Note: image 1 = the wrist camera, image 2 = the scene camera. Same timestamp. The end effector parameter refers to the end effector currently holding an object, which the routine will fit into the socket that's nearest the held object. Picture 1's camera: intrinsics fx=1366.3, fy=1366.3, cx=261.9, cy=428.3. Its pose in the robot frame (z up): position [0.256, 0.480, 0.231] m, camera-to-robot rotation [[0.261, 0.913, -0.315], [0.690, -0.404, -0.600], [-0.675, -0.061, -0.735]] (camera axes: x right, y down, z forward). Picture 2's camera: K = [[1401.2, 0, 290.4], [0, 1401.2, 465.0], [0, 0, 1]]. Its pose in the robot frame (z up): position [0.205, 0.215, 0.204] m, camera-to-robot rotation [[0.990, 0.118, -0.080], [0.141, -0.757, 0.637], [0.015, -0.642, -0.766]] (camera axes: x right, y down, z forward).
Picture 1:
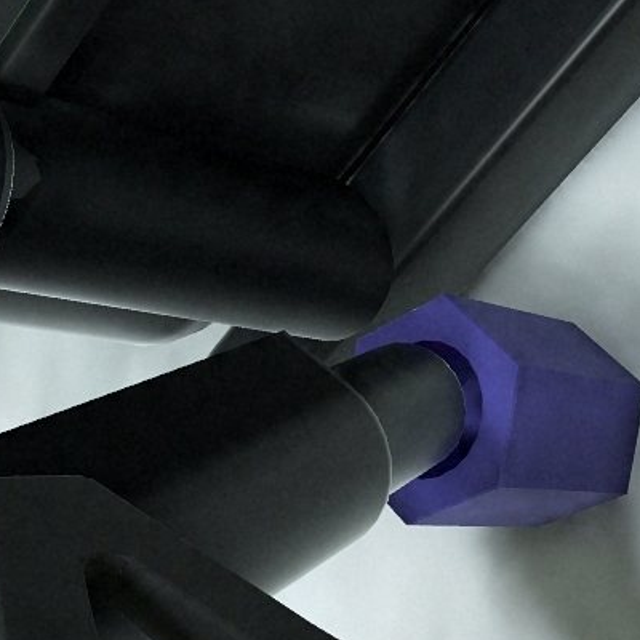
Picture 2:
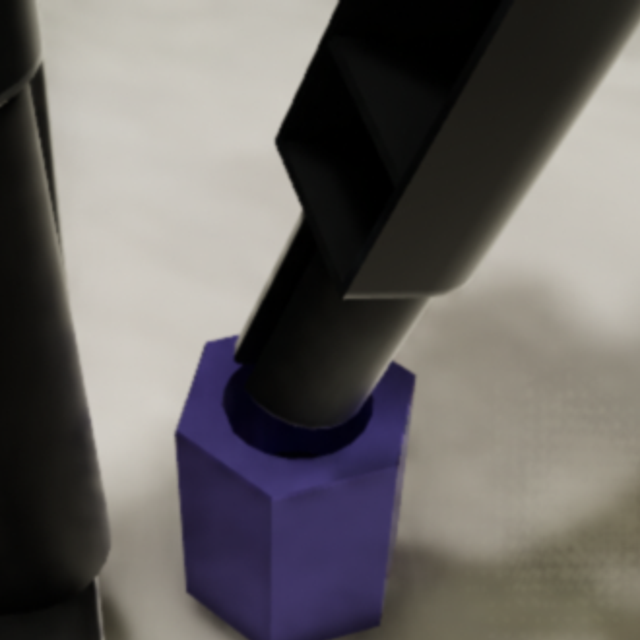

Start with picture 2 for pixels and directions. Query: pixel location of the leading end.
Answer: (297, 376)

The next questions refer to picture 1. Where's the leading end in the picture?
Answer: (408, 404)

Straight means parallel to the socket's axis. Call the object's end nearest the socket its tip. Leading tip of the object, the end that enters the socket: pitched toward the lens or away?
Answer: Away

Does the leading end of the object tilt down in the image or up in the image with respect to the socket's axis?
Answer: up

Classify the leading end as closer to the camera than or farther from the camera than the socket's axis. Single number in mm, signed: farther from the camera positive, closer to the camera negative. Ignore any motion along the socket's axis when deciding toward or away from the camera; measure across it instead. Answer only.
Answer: -0.5

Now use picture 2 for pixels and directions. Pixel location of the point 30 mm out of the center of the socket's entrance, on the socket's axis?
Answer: (301, 255)

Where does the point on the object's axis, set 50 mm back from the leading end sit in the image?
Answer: (439, 130)

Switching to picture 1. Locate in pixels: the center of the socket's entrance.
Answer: (423, 409)

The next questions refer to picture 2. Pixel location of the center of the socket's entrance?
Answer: (297, 401)

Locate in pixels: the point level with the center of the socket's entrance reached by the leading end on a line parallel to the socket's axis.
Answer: (297, 398)

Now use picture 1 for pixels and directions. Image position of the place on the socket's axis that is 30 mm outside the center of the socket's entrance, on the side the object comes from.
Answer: (308, 395)

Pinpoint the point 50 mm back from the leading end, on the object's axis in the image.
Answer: (246, 489)

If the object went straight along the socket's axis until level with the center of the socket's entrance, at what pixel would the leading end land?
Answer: (426, 406)
